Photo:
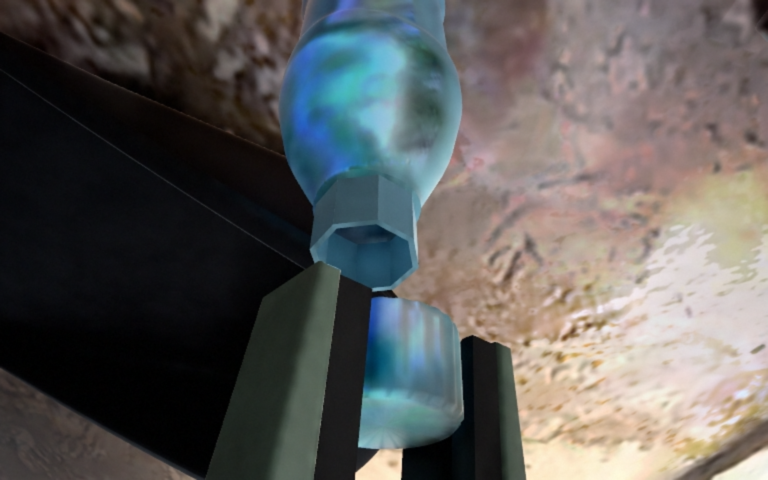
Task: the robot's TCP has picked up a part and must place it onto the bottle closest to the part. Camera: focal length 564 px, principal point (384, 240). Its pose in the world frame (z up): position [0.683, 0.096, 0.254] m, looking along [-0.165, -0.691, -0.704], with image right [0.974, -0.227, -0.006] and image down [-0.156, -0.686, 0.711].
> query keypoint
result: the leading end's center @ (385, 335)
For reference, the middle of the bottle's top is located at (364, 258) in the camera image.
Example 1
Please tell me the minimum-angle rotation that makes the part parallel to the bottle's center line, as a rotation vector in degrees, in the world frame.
[-7, 2, 0]
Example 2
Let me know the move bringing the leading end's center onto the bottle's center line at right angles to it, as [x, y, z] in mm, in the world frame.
[-4.5, 2.6, 0.0]
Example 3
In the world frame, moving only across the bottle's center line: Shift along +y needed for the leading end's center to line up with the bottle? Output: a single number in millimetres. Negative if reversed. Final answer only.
2.6
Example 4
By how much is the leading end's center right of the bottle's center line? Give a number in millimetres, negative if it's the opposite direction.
5.0
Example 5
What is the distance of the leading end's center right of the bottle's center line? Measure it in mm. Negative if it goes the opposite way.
5.0
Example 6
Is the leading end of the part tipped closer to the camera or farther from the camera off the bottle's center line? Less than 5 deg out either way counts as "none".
closer
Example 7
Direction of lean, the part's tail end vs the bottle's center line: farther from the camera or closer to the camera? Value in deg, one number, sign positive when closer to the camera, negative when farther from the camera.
-7
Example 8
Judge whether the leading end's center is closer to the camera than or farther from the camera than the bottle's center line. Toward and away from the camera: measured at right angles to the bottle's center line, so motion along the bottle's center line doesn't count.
farther
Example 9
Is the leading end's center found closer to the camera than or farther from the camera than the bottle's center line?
farther
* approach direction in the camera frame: [0.01, -0.71, 0.70]
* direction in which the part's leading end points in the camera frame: [0.02, -0.79, 0.61]
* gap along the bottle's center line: 21.0 mm
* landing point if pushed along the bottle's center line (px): (385, 263)
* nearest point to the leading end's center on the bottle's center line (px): (361, 330)
